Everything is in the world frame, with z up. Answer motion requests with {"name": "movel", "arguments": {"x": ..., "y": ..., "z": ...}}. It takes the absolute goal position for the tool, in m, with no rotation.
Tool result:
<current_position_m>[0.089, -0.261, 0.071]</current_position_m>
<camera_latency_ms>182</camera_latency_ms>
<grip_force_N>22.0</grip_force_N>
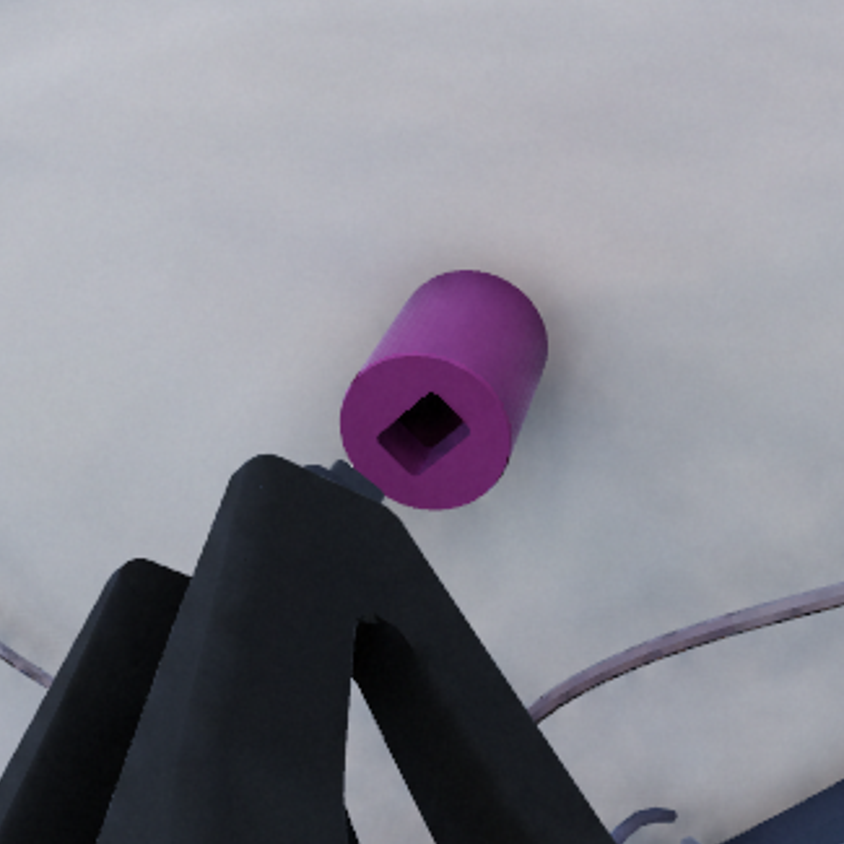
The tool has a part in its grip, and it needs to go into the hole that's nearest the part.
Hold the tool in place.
{"name": "movel", "arguments": {"x": 0.089, "y": -0.261, "z": 0.071}}

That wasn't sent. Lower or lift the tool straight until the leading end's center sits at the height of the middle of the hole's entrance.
{"name": "movel", "arguments": {"x": 0.089, "y": -0.261, "z": 0.038}}
